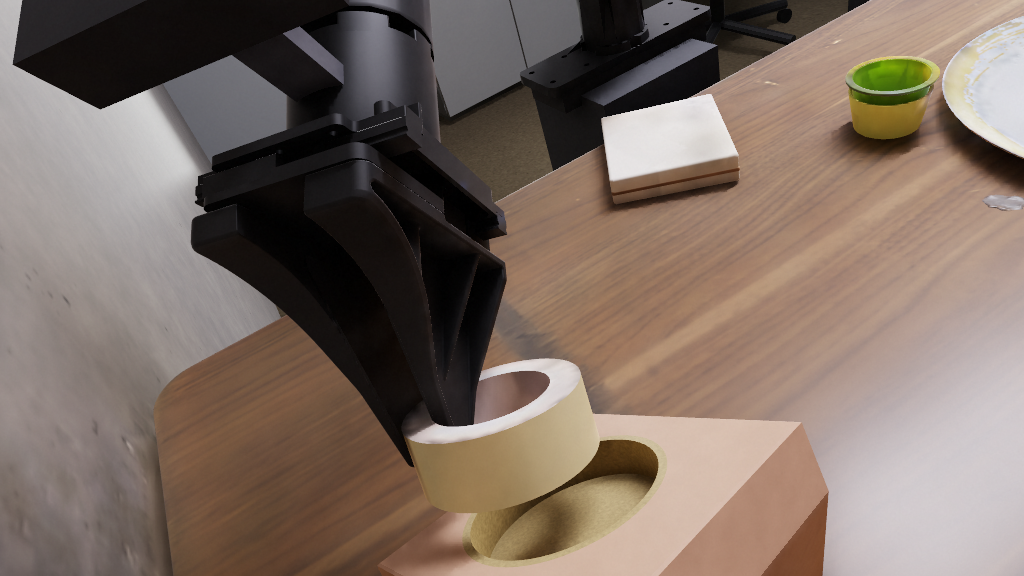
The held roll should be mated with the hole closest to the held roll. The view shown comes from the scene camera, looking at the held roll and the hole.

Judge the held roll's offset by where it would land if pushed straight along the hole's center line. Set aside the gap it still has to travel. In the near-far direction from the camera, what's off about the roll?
It's too far from the camera.
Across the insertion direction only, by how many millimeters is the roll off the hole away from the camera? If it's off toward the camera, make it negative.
+14.8 mm
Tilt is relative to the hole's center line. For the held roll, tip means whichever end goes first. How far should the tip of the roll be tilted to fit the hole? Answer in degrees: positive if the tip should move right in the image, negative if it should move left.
+6°
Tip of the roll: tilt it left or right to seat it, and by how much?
Right by 6°
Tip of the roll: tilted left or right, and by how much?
Left by 6°
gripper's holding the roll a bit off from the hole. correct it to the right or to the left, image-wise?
to the right
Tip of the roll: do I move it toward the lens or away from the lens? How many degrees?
Toward the lens, 4°
